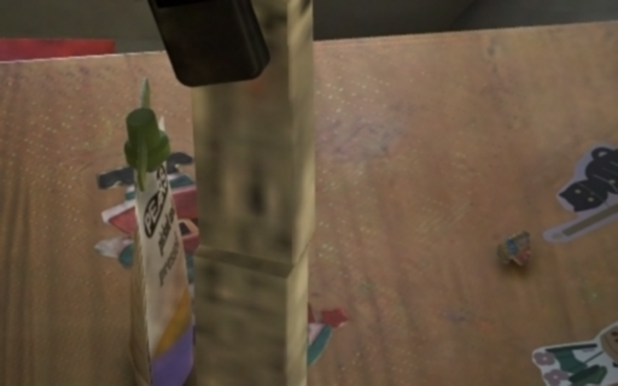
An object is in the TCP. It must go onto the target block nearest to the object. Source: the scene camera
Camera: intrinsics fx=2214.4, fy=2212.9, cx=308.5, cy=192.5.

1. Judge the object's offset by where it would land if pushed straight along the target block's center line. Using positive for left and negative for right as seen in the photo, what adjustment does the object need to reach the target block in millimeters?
+1.7 mm

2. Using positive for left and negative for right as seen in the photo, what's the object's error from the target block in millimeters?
-1.7 mm
